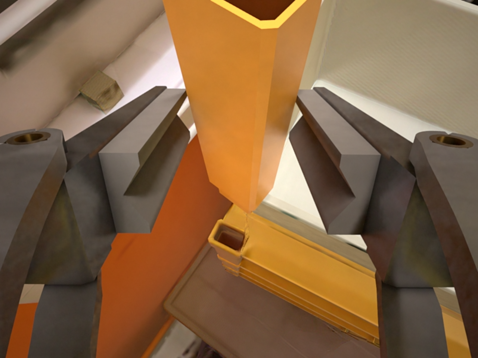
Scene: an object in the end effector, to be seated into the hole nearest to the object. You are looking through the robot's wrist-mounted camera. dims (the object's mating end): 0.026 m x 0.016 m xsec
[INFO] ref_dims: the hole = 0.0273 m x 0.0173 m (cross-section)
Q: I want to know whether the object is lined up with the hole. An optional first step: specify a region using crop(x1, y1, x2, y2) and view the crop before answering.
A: crop(120, 120, 320, 320)
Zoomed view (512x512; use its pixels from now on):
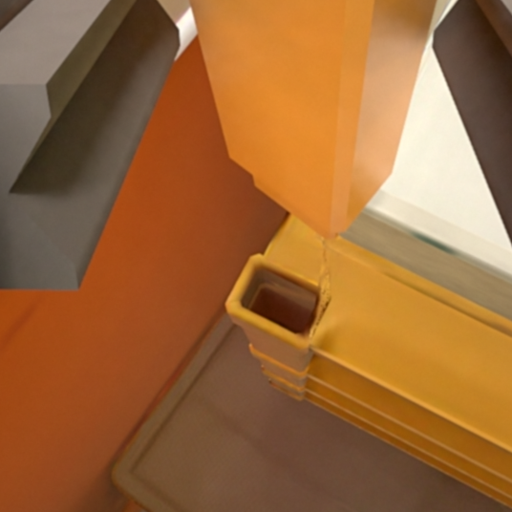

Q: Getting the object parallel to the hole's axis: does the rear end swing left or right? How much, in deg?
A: Right, 1°

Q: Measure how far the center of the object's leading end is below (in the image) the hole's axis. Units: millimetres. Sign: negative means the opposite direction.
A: -9.5

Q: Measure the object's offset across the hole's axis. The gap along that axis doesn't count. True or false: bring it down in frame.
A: True

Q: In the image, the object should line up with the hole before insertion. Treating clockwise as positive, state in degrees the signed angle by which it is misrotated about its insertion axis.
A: +12°

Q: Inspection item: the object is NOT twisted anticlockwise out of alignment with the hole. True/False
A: True

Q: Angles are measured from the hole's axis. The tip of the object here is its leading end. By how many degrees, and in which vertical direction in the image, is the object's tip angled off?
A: 3° down

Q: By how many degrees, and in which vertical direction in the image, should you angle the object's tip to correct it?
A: 3° up

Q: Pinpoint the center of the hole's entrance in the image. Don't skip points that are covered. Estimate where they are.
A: (278, 300)

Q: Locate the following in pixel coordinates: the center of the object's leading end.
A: (309, 188)

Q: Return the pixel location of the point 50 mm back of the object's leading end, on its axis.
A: (308, 99)

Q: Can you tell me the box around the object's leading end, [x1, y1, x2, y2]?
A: [249, 135, 370, 243]

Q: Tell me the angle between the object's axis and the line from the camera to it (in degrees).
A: 20°

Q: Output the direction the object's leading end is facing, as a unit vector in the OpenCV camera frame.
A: [0.01, 0.39, 0.92]

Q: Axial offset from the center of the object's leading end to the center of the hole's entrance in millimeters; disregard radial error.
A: Hard to tell when looking along the axis: probably 92 to 124 mm. A look from the side would settle it.

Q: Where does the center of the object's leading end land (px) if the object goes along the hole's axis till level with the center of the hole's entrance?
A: (304, 276)
